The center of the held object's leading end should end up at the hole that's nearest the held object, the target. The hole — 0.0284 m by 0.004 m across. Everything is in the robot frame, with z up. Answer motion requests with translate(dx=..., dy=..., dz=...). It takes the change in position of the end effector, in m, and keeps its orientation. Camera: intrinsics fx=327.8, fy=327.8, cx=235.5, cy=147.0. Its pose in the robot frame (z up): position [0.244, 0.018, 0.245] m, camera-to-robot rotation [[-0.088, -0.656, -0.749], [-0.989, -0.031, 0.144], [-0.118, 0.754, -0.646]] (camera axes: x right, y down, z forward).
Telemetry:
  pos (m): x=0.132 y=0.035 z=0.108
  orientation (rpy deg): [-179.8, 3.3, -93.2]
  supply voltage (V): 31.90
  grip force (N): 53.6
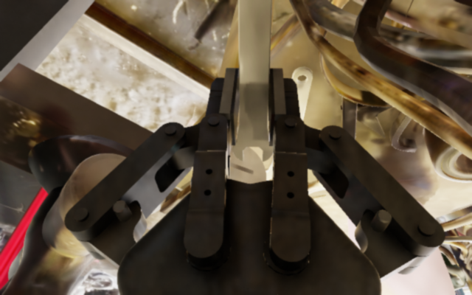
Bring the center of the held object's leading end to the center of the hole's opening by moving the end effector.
translate(dx=-0.033, dy=0.015, dz=-0.019)

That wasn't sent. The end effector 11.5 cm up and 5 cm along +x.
translate(dx=0.050, dy=0.000, dz=0.115)
